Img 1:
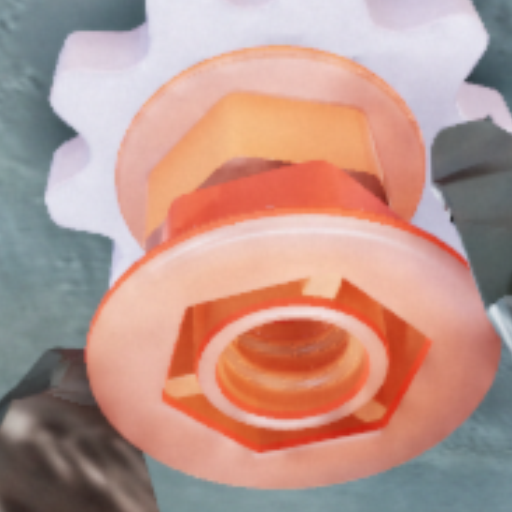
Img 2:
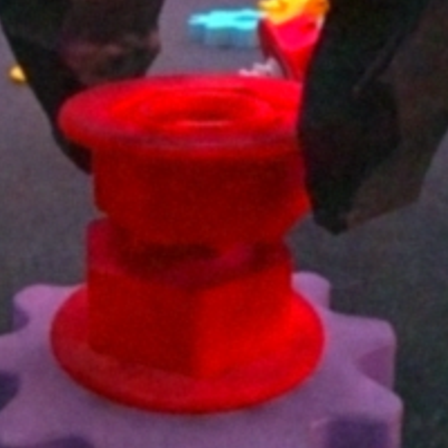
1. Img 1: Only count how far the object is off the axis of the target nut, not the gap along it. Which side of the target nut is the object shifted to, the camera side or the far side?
The camera side, 2.4 mm.

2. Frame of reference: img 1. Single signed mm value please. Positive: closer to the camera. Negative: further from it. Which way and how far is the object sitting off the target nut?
2.4

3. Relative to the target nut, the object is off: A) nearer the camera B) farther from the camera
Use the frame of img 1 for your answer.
A
